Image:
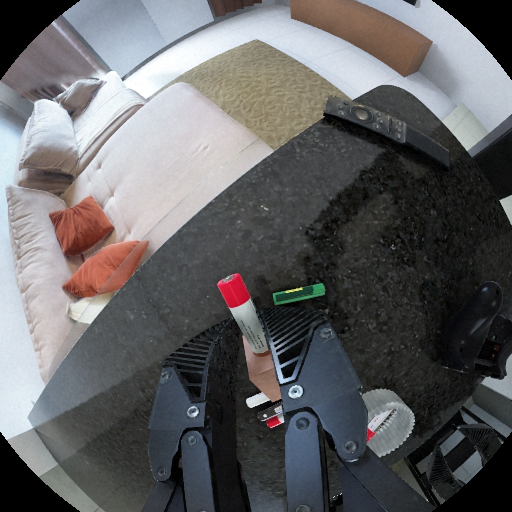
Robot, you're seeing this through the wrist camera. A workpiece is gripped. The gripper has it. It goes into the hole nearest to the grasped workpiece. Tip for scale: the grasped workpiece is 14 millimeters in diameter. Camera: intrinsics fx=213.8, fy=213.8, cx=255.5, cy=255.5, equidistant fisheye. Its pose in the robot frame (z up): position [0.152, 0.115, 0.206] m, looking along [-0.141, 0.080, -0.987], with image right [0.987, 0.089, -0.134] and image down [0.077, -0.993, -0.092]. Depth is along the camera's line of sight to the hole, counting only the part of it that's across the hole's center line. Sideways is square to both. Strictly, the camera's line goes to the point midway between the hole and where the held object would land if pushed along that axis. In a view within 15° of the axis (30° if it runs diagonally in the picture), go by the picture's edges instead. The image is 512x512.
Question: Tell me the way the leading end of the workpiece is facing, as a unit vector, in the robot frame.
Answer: [0.44, -0.84, -0.31]

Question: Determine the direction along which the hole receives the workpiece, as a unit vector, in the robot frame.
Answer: [0.46, -0.75, -0.47]

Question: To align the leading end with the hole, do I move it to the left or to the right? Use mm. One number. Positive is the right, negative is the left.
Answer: +2
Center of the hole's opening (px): (265, 344)

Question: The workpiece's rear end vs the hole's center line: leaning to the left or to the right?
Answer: Right
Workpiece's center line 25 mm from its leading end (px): (246, 314)

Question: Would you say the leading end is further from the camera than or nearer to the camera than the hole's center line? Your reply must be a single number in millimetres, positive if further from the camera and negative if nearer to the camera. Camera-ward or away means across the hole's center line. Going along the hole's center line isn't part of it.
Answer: -1
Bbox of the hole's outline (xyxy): [251, 333, 279, 356]

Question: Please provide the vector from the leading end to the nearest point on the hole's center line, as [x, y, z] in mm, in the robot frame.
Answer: [0.7, 1.5, -1.7]
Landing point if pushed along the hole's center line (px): (263, 347)

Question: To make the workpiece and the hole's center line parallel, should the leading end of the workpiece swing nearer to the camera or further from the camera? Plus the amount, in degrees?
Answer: 8° further

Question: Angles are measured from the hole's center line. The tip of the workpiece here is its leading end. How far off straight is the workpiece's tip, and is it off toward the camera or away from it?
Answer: 8°, toward the camera
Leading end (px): (262, 346)
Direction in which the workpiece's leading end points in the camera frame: [0.40, 0.90, 0.18]
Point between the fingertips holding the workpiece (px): (245, 311)
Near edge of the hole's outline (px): (271, 353)
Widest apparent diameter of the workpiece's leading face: 22 px
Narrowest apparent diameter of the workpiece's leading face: 12 px
